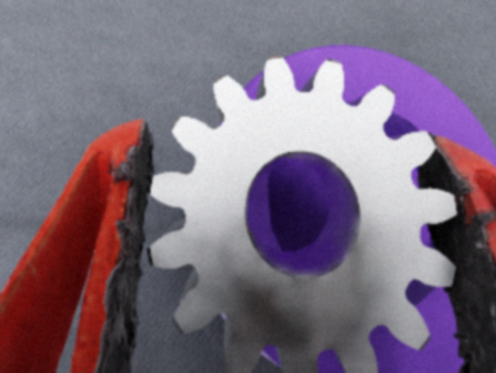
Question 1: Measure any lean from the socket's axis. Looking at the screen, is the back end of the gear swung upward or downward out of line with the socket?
downward
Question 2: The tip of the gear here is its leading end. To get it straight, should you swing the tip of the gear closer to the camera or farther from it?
closer
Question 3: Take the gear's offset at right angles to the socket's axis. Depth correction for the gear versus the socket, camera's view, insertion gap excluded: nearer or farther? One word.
farther
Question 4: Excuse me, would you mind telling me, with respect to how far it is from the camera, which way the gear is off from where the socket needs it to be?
Too near the camera
